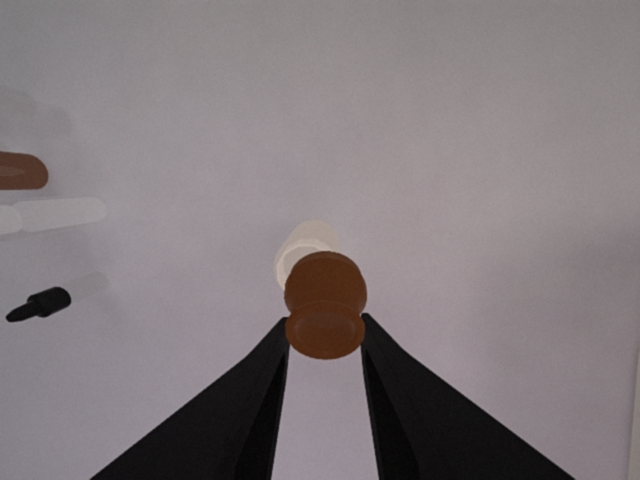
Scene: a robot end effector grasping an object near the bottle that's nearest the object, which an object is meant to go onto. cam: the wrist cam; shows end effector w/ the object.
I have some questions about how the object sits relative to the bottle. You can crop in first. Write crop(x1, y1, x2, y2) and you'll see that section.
crop(230, 210, 410, 390)
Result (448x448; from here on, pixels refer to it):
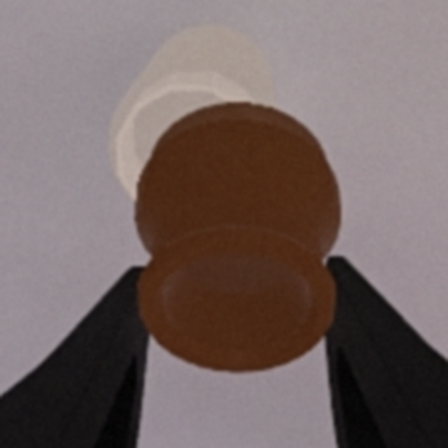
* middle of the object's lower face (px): x=237, y=179
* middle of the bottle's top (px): x=191, y=157
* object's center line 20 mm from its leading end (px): x=236, y=249
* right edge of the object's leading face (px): x=327, y=189
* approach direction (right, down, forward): [0.04, -0.23, 0.97]
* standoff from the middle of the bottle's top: 7.5 mm
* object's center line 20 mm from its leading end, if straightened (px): x=235, y=224
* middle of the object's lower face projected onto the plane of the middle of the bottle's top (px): x=238, y=165
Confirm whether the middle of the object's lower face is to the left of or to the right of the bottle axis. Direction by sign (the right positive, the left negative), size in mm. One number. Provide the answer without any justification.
10.7
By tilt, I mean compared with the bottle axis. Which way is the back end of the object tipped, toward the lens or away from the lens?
Away from the lens
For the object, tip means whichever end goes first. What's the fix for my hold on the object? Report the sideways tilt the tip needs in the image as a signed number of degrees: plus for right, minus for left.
3°
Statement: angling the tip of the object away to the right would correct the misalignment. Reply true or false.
true
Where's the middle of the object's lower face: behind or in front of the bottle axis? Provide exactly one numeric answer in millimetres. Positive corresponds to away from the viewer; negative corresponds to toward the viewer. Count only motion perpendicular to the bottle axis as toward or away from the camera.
0.3
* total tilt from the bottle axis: 16 deg
